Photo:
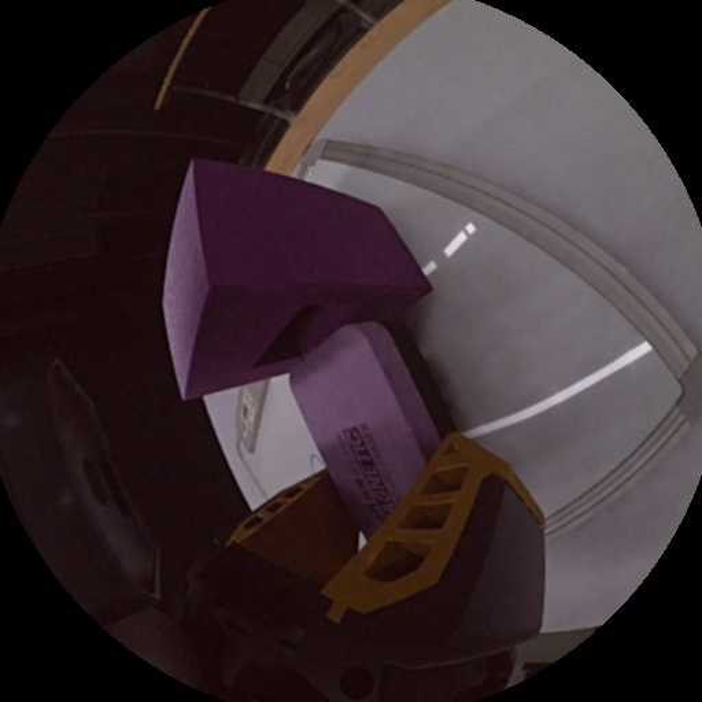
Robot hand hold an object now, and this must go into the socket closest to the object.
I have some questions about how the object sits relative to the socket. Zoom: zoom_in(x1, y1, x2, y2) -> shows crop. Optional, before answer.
zoom_in(190, 180, 520, 510)
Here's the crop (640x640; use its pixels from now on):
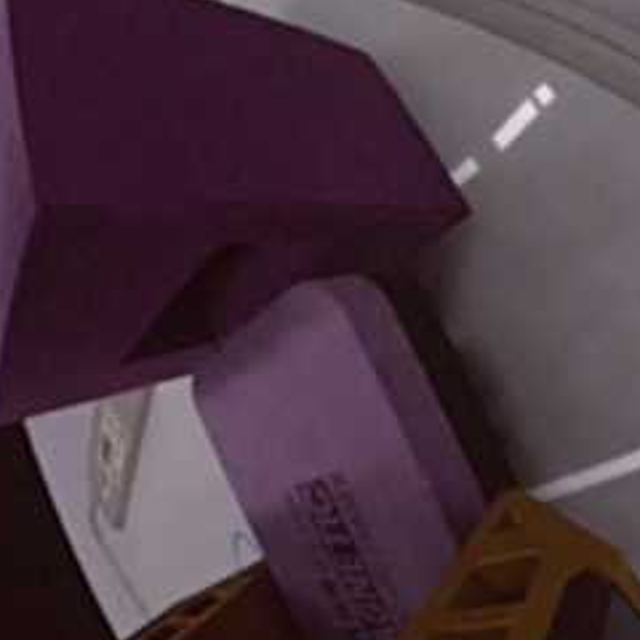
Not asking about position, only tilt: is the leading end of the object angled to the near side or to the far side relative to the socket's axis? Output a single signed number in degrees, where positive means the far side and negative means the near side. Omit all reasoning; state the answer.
0
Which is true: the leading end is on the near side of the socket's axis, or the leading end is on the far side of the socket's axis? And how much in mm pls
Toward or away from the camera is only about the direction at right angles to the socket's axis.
0.9 mm to the far side
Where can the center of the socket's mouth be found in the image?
(216, 306)
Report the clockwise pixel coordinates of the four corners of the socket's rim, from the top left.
(220, 243), (337, 236), (214, 343), (118, 365)
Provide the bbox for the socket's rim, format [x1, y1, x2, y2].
[118, 236, 337, 365]
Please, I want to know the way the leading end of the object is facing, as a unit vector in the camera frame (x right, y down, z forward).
[-0.42, -0.89, 0.18]
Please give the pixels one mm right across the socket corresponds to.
4.7
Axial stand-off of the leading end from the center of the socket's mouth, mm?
7.4 mm
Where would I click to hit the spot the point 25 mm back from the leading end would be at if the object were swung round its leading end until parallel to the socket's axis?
(335, 424)
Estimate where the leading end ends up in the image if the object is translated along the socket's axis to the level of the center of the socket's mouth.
(270, 283)
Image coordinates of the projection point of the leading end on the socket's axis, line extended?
(229, 337)
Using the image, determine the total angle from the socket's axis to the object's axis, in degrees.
1
